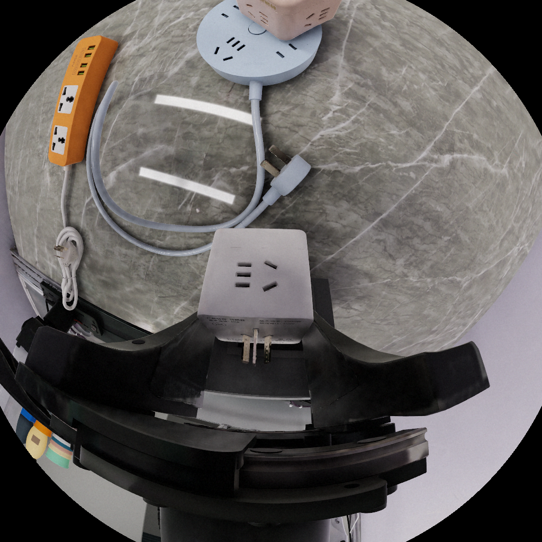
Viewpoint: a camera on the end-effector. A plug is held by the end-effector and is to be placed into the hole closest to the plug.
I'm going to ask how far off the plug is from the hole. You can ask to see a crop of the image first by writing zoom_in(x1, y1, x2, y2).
zoom_in(180, 200, 370, 390)
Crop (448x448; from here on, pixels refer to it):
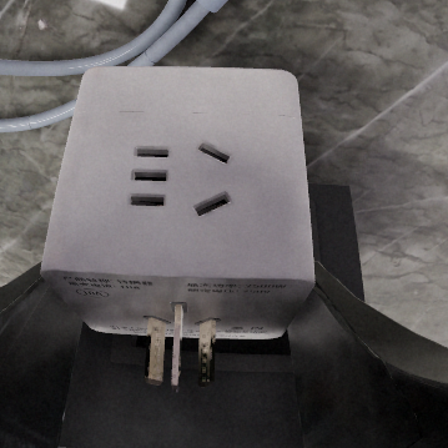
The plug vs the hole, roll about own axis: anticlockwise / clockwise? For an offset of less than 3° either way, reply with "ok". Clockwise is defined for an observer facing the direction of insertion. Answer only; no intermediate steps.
ok
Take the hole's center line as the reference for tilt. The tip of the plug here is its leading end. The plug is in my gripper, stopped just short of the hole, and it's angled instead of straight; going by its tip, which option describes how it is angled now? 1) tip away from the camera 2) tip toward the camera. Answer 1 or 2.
1
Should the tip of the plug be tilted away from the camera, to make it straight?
No
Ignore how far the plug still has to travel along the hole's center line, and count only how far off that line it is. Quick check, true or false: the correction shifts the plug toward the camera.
False
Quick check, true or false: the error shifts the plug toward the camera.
True
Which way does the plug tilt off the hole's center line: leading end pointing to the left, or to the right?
right
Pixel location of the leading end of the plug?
(189, 253)
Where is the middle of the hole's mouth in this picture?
(223, 274)
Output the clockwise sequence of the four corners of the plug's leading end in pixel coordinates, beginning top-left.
(118, 176), (270, 180), (274, 339), (99, 332)
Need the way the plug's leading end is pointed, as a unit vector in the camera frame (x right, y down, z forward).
[-0.01, 0.52, 0.85]
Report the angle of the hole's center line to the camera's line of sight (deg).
25.8°
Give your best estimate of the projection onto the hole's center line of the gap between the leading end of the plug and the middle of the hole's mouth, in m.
0.0163 m
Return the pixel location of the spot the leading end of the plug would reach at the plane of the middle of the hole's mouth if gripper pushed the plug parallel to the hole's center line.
(188, 274)
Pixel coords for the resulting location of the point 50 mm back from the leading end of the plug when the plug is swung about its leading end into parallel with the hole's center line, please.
(194, 160)
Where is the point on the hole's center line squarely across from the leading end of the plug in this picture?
(227, 254)
